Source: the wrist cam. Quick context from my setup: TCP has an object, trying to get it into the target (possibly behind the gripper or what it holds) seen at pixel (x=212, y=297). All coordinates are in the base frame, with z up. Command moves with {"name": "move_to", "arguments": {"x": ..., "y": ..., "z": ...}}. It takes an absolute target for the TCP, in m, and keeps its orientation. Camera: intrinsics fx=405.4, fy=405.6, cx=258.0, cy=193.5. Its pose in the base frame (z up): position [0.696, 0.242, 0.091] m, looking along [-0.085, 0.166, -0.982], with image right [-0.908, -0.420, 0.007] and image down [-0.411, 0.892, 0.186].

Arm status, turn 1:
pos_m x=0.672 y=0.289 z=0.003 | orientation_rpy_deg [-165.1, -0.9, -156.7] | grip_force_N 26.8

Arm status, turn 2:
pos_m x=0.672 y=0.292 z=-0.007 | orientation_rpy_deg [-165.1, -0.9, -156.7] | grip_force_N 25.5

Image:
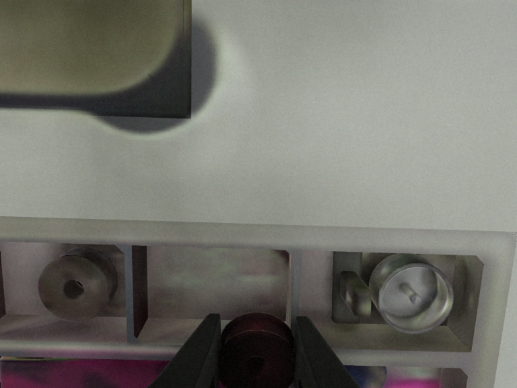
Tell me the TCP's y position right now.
0.292 m
